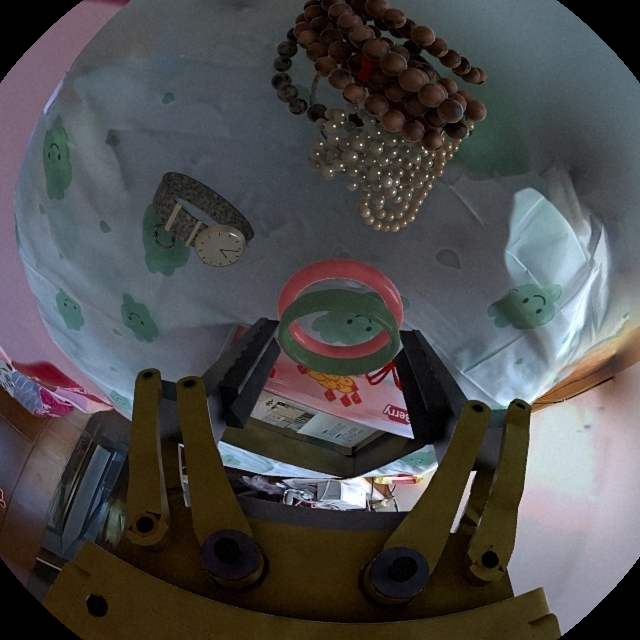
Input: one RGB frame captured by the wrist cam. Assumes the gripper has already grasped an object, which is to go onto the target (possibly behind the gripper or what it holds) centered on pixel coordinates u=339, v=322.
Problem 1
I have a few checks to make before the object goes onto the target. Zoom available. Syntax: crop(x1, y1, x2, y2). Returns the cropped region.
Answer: crop(220, 220, 450, 450)
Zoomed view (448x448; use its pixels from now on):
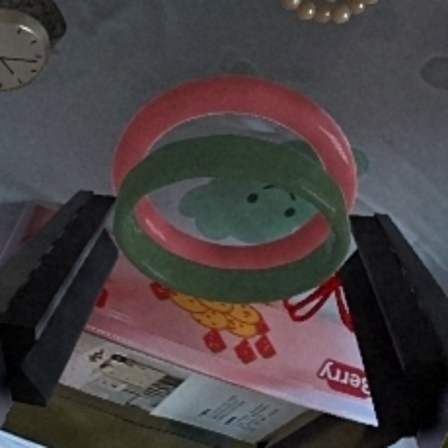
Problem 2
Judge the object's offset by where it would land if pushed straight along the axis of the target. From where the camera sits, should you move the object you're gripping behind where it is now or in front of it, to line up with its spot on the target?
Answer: Behind
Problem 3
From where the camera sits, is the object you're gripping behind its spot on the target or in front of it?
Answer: In front
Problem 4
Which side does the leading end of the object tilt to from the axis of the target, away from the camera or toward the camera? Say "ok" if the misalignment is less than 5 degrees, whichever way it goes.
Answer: toward
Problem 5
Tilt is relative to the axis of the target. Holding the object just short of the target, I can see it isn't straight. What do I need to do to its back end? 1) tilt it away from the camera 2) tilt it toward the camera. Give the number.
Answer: 2
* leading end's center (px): [232, 214]
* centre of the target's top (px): [232, 199]
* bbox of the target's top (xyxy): [114, 95, 353, 277]
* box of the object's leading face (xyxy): [121, 132, 346, 273]
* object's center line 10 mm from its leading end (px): [229, 241]
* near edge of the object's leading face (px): [240, 131]
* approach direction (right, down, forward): [0.11, -0.65, 0.75]
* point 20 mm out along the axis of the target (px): [228, 242]
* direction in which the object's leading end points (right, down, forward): [0.13, -0.77, 0.63]
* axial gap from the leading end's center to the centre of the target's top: 18.4 mm
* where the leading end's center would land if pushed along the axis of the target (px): [236, 175]
